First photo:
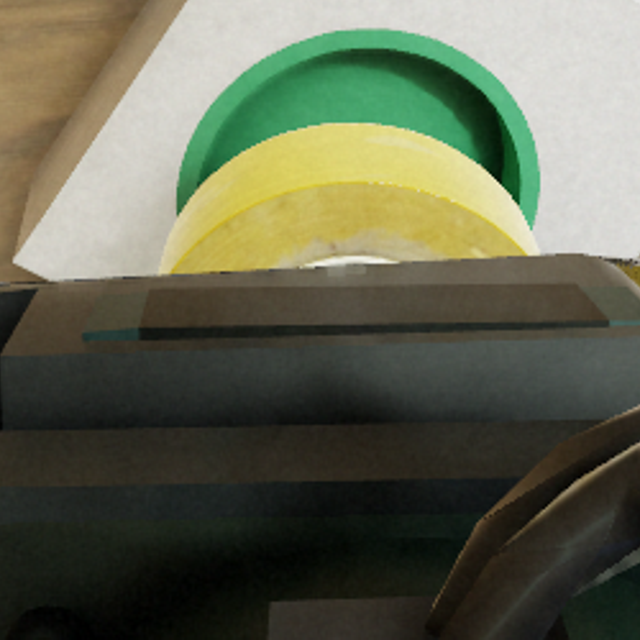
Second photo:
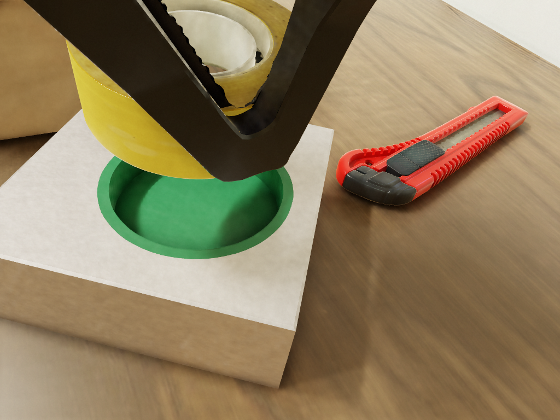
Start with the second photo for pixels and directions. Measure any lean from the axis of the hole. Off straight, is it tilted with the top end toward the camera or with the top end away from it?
Top toward

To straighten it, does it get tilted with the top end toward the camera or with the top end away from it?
Top away

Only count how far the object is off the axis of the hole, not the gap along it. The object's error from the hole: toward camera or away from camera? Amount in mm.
Toward camera, 7 mm.

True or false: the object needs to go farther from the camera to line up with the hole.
True
